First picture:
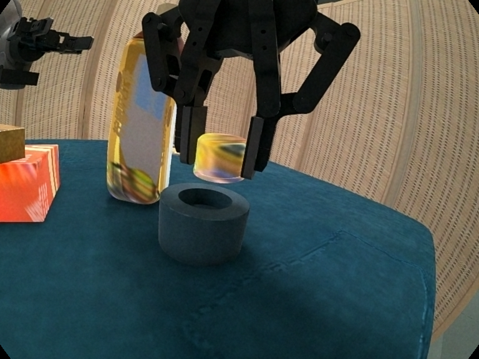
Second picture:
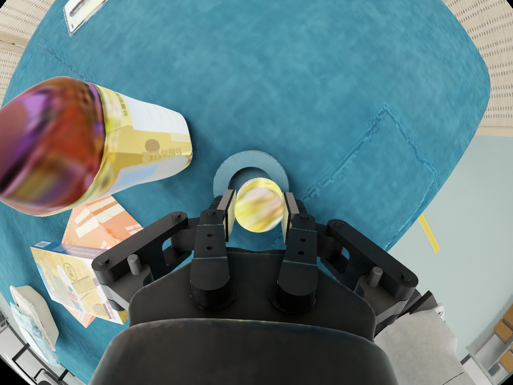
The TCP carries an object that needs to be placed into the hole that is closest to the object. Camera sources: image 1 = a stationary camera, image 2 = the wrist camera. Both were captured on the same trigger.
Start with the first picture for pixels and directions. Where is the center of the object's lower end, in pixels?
(219, 172)

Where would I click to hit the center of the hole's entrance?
(205, 197)

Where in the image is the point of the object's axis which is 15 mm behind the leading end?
(222, 151)

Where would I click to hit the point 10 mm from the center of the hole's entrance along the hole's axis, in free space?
(207, 184)

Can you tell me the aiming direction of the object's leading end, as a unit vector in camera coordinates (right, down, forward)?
[-0.15, 0.90, 0.40]

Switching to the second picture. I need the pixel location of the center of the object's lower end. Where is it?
(259, 199)

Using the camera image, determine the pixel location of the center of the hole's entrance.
(250, 189)

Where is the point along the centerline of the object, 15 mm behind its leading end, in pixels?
(258, 207)

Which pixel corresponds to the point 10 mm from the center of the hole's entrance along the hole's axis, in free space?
(249, 192)

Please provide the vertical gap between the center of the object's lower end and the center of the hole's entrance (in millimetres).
21

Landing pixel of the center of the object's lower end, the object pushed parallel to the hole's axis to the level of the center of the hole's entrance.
(260, 193)

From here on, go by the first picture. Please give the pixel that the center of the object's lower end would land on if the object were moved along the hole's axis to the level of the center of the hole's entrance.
(214, 201)

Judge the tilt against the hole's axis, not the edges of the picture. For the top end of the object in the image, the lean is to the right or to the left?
left

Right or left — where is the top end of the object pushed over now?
It is pushed over to the left.

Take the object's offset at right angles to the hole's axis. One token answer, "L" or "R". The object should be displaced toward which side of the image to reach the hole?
L

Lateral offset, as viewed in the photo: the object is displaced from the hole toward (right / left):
Right

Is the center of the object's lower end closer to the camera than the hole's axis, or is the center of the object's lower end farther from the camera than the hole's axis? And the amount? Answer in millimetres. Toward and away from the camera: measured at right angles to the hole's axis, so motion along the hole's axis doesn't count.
5 mm closer

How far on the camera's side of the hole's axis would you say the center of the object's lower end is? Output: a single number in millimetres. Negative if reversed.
5

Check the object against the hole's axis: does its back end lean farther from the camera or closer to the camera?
closer

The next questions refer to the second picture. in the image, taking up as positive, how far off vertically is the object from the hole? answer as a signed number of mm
-3 mm
